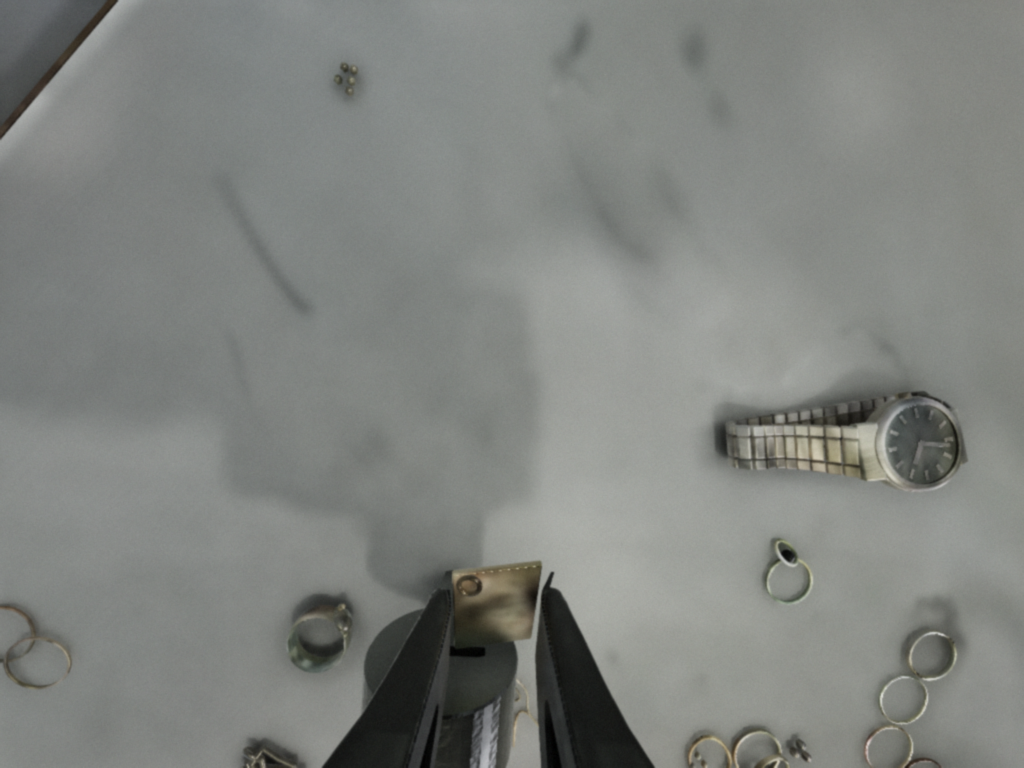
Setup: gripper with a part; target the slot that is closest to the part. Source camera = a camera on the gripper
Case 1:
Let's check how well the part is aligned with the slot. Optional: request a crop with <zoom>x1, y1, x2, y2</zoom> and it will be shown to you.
<zoom>310, 408, 670, 768</zoom>
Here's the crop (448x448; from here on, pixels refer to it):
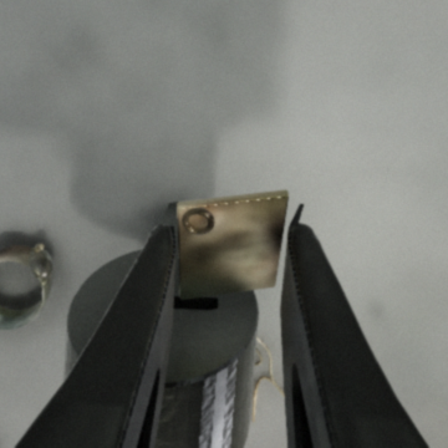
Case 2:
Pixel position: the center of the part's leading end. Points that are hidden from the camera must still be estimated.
x=228, y=291
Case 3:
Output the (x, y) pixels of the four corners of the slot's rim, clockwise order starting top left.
x=115, y=294, x=218, y=297, x=218, y=310, x=111, y=306
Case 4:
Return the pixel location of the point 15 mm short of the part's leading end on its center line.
x=227, y=248
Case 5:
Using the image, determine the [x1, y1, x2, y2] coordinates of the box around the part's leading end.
[181, 280, 275, 302]
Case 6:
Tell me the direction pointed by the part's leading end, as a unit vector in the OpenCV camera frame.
[-0.01, 0.86, 0.52]
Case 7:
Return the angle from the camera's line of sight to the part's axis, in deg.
25.8
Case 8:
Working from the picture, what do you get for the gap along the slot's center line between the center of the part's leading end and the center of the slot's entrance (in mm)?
7
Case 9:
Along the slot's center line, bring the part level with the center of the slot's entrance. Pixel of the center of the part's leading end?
x=225, y=326
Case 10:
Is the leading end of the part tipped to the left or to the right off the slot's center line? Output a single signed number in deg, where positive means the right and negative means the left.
4.9
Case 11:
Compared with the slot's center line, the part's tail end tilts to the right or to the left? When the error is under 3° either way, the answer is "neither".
left
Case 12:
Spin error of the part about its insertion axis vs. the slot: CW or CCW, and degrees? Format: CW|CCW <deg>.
CCW 6.7
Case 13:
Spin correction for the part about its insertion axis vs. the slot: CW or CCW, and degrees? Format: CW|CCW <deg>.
CW 6.7
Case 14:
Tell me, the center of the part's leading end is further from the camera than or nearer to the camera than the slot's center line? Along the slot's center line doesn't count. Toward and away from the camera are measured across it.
nearer
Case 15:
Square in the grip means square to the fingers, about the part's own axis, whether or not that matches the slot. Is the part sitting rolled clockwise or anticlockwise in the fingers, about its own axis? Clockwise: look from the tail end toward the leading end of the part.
anticlockwise
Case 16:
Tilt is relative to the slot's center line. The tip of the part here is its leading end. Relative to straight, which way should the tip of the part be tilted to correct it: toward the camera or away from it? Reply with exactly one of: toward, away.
toward
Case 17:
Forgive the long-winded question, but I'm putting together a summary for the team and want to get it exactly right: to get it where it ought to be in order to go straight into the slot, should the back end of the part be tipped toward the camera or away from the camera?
Away
